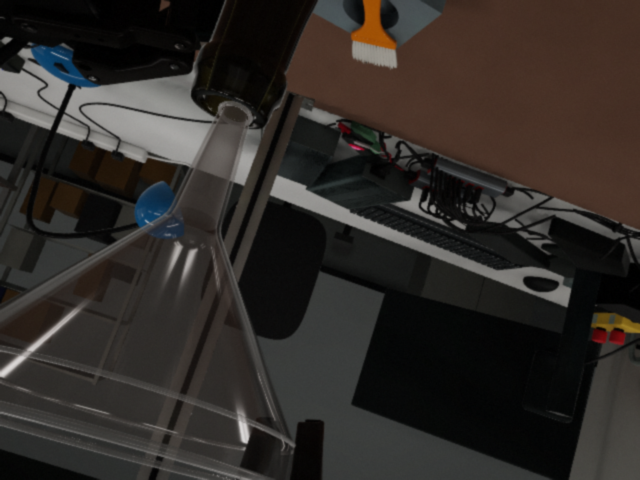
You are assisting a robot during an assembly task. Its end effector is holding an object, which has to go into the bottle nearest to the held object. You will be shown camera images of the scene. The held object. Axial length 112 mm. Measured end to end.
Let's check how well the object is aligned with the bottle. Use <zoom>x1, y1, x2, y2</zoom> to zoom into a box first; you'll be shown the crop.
<zoom>120, 40, 320, 240</zoom>
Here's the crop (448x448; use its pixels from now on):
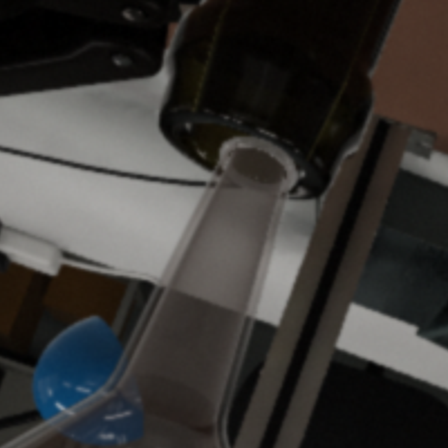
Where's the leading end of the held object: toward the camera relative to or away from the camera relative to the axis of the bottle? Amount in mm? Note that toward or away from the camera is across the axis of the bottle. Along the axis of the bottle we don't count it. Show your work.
Leading end at (259, 162), bottle at (243, 157)
Gap along the axis ≈ 2.4 mm
Pushed straight in, it lands at (265, 147)
Its miss has a component of 17.1 px toward the camera
Scale that way ≈ 2.24 px/mm
Offset = 17.1 / 2.24 = 7.6 mm
Answer: toward, 7.6 mm
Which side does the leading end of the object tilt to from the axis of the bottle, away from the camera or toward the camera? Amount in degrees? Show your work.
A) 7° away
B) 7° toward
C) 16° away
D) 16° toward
If it were straight, the object would be seen about 70° from end-on
It's seen about 54° from end-on
Its tail end leans 70 - 54 = 16° toward the camera, so its leading end points away from the camera
Answer: C
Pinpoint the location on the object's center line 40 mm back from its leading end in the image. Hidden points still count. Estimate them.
(173, 383)
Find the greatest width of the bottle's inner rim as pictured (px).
131 px
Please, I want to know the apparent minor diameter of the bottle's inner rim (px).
43 px
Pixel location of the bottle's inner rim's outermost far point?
(236, 176)
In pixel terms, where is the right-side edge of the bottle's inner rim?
(303, 182)
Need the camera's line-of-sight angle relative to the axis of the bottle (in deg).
70°
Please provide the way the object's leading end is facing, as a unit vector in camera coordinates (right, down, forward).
[0.23, -0.87, 0.44]
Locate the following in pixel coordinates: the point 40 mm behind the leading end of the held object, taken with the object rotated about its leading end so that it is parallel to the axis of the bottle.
(166, 405)
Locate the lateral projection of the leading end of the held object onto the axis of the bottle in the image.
(238, 170)
